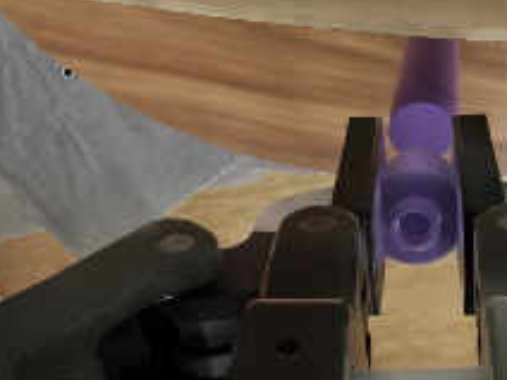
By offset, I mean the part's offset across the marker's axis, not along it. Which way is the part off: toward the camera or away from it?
Away from the camera, 2.4 mm.

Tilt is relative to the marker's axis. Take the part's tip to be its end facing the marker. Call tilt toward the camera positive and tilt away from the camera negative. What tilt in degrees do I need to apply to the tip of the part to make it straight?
+11°

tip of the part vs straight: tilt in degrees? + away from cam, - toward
+11°
